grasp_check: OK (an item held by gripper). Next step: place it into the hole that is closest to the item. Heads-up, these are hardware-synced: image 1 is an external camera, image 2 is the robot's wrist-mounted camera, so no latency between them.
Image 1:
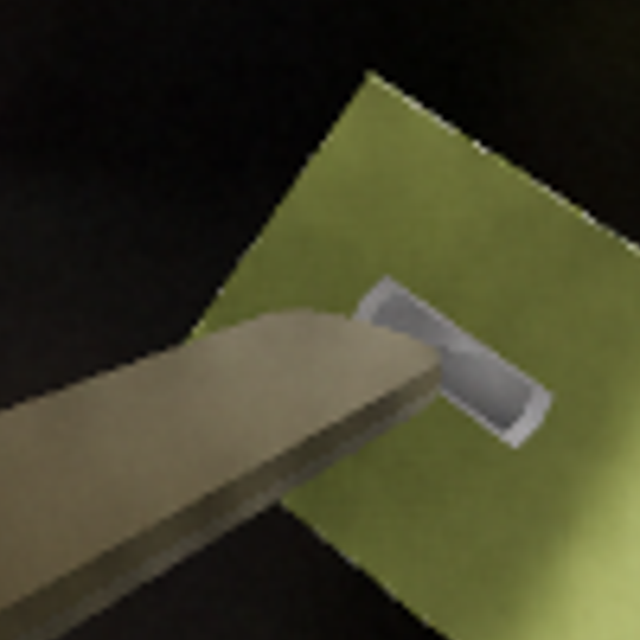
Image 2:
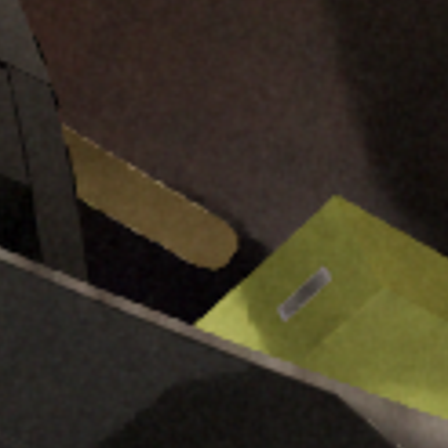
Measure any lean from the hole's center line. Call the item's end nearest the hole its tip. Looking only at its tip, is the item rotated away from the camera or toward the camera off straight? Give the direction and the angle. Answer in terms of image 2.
Toward the camera, 10.4°
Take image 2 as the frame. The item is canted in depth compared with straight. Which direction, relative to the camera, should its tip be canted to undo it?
Away from the camera
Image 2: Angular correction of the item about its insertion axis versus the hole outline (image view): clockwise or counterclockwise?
clockwise
